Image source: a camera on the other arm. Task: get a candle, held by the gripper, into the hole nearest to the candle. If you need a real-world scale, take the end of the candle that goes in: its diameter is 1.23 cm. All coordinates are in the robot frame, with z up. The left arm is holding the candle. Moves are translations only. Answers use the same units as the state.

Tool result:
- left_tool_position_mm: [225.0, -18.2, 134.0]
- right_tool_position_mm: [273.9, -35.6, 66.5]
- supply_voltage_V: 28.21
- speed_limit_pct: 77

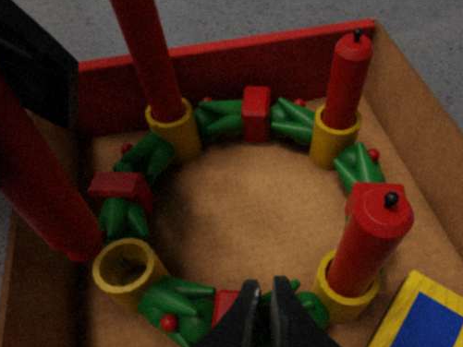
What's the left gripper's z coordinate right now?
134.0 mm

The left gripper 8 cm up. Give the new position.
[225.0, -18.2, 214.0]

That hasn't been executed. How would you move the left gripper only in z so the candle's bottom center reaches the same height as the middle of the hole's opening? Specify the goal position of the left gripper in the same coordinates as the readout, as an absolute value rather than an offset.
[225.0, -18.2, 121.4]
